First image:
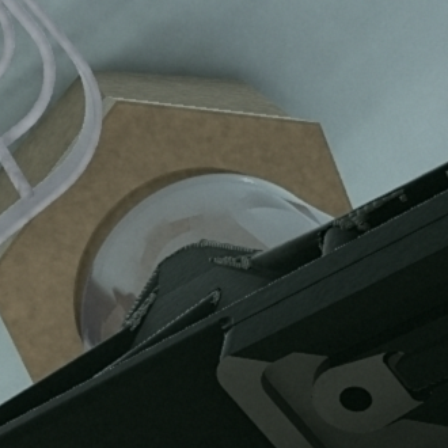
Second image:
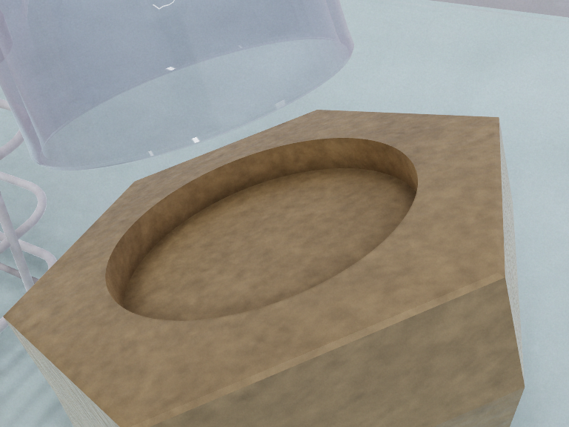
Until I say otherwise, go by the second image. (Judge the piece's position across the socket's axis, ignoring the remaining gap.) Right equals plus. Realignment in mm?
4 mm
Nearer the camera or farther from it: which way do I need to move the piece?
Nearer the camera.
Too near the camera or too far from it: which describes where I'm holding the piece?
Too far from it.
